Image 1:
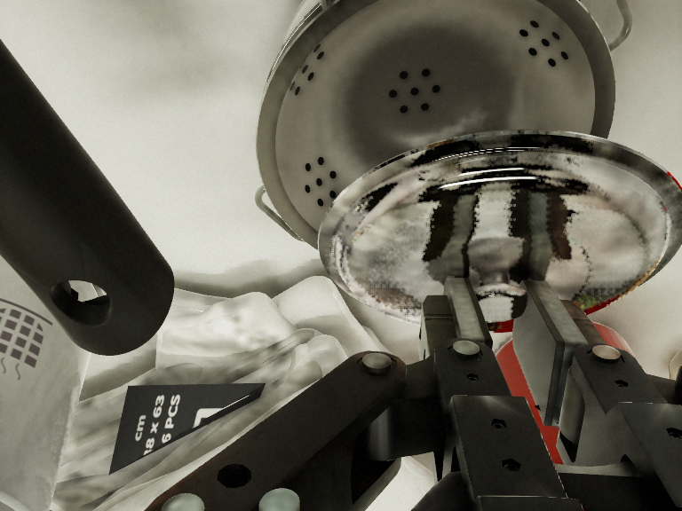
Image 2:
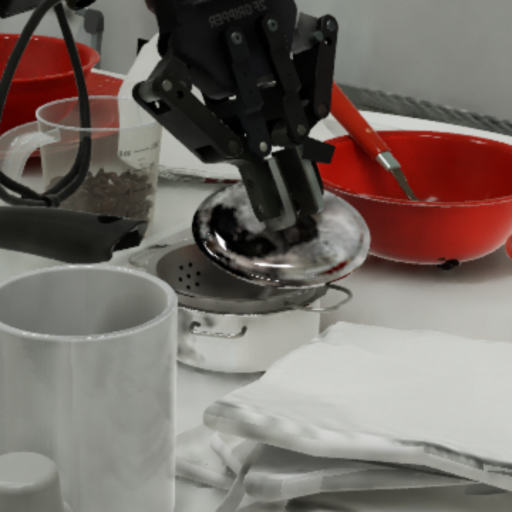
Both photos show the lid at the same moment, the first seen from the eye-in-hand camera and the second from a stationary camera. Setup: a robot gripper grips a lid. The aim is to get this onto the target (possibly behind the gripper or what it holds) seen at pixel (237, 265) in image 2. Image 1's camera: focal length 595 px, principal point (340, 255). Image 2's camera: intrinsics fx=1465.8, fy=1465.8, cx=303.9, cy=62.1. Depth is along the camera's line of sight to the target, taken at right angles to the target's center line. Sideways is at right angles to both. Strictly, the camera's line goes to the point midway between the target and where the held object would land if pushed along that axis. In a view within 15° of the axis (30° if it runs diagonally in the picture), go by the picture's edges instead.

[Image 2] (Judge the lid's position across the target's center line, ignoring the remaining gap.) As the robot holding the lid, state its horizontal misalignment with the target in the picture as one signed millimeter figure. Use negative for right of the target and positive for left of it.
-23.3 mm
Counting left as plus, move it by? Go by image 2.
23.3 mm
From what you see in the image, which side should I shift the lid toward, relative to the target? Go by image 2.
The left
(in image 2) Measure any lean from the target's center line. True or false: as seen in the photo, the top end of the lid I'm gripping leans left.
False
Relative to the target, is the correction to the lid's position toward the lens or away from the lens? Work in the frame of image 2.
Away from the lens
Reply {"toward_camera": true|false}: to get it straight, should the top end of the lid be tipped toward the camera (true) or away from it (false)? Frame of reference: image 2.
{"toward_camera": false}
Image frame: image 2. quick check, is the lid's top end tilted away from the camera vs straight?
no
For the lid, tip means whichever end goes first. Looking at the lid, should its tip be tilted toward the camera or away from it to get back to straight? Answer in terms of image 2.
toward
